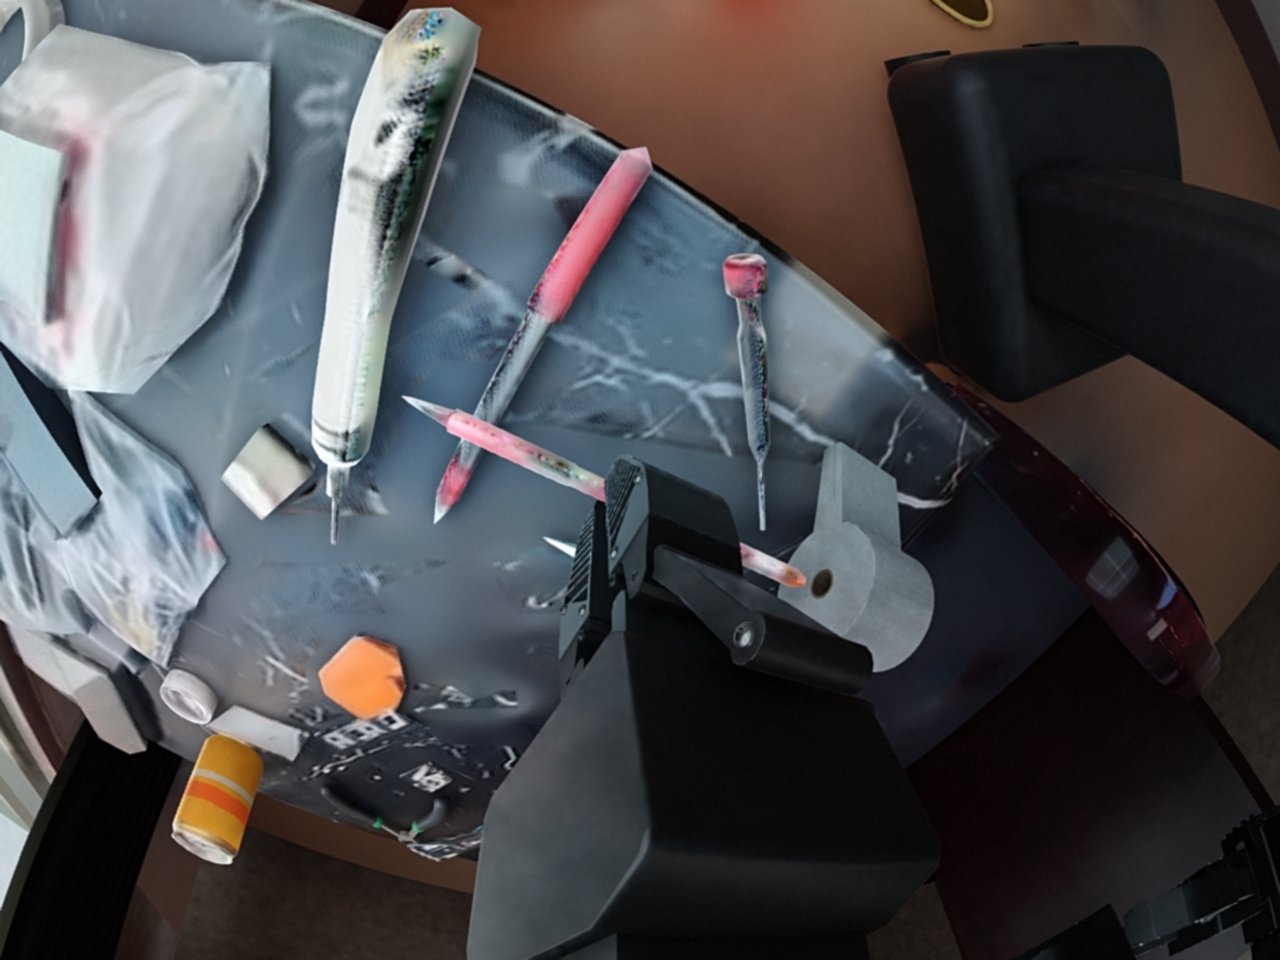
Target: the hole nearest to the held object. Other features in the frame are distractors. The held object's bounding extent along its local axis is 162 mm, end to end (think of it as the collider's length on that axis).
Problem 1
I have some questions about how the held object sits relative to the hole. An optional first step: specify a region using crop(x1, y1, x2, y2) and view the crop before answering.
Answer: crop(720, 530, 840, 650)
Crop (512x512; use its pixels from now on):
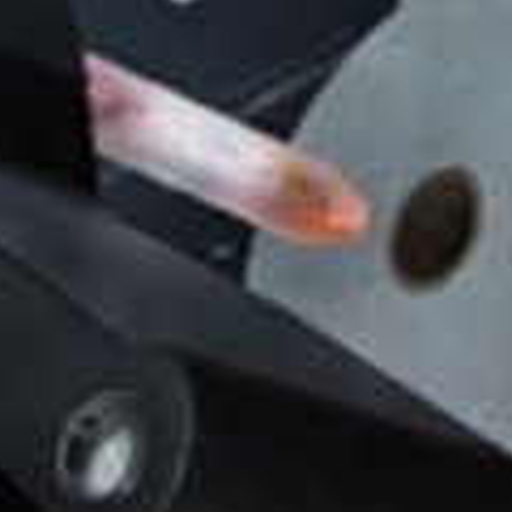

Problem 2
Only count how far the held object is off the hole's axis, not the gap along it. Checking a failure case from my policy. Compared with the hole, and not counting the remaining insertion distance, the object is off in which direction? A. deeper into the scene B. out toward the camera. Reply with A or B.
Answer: A

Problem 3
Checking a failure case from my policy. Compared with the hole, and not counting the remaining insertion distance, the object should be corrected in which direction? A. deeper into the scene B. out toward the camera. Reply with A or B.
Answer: B

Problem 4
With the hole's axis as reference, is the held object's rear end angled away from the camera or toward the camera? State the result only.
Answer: away

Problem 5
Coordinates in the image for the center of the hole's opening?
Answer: [434, 228]

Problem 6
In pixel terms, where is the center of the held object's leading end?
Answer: [355, 222]

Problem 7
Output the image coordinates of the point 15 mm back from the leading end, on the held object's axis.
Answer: [220, 162]

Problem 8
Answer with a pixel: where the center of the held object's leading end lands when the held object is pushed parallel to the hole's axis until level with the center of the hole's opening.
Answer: [401, 243]
